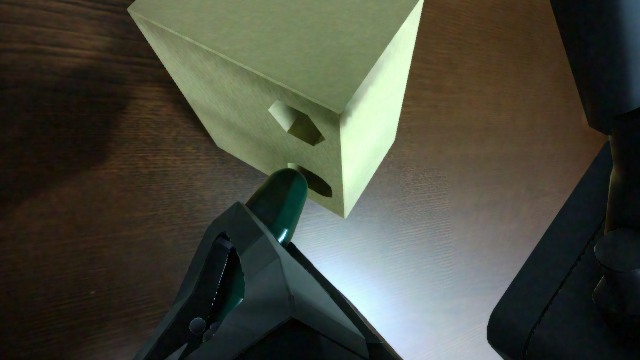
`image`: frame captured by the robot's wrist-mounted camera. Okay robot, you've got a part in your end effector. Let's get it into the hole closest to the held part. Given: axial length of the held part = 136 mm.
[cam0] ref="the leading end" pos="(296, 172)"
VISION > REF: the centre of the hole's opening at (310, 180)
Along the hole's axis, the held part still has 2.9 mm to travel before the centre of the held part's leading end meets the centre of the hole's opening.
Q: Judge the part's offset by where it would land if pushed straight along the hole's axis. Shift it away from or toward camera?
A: Away

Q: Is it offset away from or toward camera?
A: Toward

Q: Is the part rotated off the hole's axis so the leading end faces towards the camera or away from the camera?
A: Away

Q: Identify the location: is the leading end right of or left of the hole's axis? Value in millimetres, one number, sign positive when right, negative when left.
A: -6.1

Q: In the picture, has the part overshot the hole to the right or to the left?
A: It has overshot to the left.

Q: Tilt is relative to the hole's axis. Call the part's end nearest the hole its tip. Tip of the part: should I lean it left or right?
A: Right.

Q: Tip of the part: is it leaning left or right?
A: Left.

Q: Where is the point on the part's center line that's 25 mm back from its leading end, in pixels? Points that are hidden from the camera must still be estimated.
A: (263, 230)

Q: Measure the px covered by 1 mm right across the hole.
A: 2.5

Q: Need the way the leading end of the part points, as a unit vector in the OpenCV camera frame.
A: [0.44, -0.82, 0.37]

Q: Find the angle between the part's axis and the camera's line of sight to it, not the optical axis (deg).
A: 69

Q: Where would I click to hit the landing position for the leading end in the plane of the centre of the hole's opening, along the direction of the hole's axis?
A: (300, 166)

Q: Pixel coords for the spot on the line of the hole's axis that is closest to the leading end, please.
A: (306, 186)
